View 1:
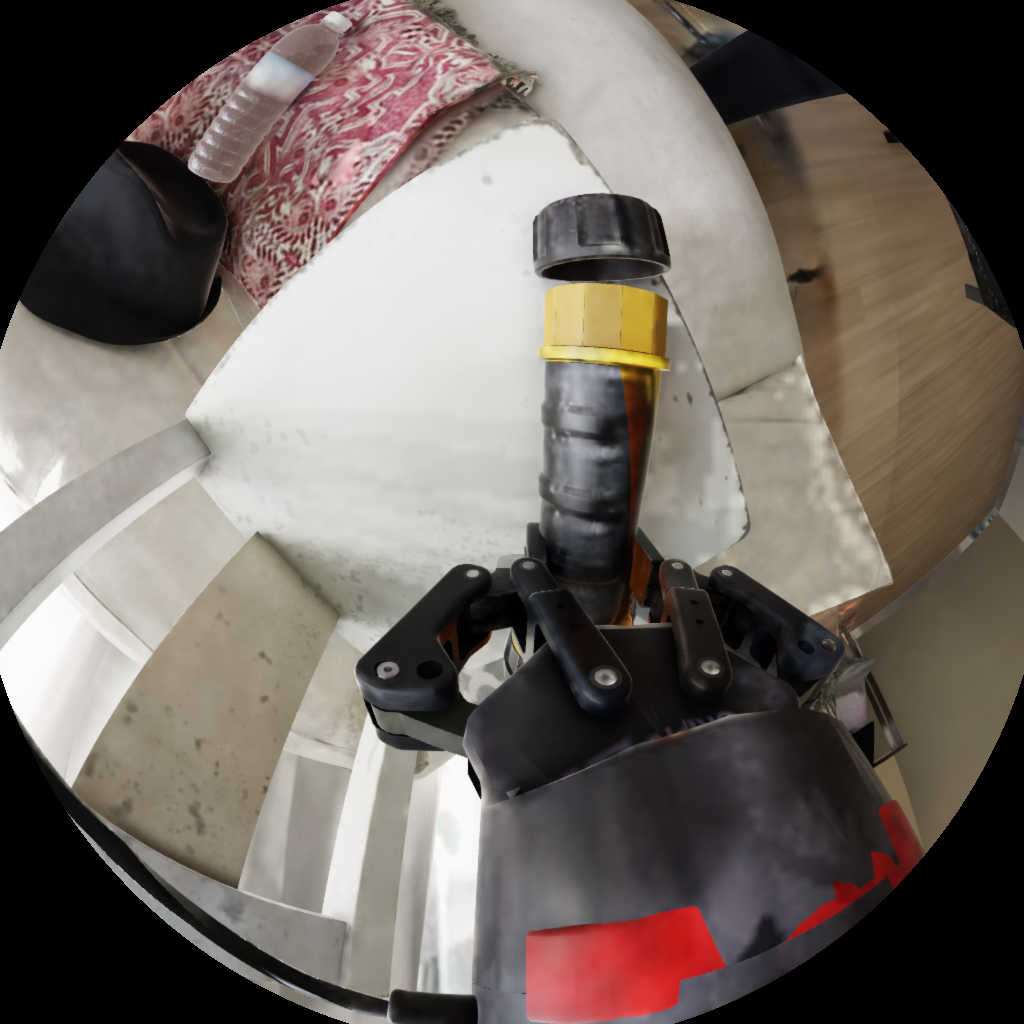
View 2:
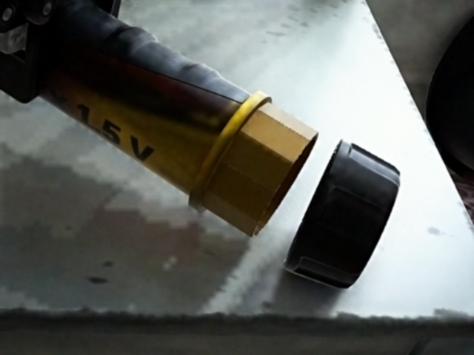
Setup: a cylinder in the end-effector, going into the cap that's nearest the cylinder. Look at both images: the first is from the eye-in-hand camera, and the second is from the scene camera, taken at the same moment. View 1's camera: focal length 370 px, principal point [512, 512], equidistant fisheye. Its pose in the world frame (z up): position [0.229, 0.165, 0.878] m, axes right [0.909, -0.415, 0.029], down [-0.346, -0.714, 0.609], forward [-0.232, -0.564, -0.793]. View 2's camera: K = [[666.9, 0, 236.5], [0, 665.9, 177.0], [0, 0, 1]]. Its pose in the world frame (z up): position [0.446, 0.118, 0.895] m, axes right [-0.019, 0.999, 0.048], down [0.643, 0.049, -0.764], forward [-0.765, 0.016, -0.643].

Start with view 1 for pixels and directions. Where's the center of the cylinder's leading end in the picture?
[607, 297]

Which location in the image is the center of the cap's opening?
[602, 271]

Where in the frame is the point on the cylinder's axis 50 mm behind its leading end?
[599, 424]

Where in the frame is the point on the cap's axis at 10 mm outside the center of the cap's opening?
[605, 295]

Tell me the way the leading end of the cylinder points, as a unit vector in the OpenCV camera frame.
[0.03, -0.92, -0.38]

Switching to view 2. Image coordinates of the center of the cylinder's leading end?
[285, 186]

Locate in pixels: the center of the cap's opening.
[311, 202]

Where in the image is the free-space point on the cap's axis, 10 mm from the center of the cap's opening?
[286, 191]

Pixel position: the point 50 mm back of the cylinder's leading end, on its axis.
[173, 117]

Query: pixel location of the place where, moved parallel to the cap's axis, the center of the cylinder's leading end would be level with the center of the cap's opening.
[313, 198]

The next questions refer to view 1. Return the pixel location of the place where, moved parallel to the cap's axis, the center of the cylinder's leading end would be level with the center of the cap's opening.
[604, 270]

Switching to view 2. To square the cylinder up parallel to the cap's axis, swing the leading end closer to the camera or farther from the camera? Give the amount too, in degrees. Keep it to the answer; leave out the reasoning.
Farther, 3°

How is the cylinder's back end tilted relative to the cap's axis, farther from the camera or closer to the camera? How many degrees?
Farther, 3°

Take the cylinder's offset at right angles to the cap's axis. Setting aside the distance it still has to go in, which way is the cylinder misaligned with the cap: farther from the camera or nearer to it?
Nearer

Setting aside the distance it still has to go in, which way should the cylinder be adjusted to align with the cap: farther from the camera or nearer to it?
Farther

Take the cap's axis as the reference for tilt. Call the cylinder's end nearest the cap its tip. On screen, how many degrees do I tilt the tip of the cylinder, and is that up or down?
7°, up

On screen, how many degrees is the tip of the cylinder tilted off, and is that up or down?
7°, down
